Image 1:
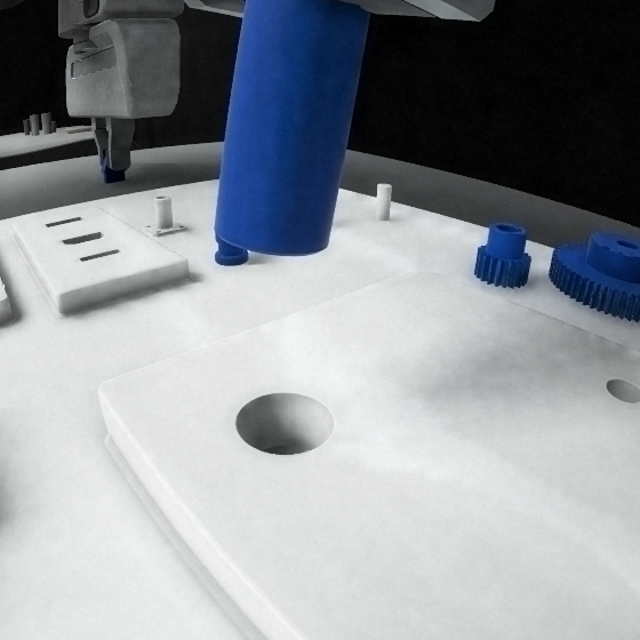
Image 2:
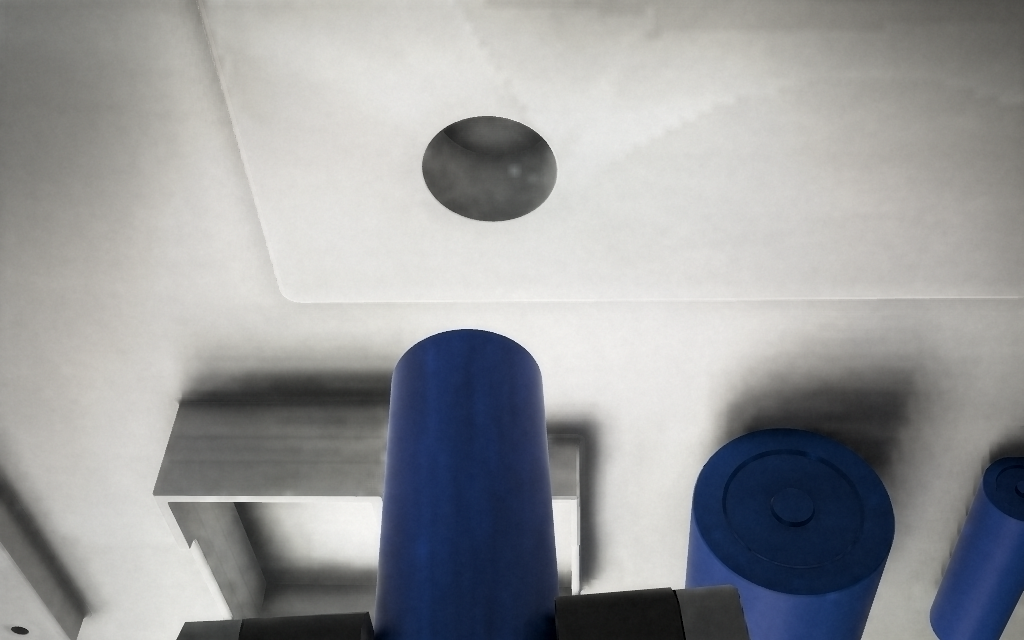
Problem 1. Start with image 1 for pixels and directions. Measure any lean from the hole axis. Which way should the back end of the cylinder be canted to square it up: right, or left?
It should be canted left.
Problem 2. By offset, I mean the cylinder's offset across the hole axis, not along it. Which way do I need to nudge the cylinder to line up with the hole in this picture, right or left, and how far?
Right, 2.0 mm
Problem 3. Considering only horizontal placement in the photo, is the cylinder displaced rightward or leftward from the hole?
It's displaced leftward.
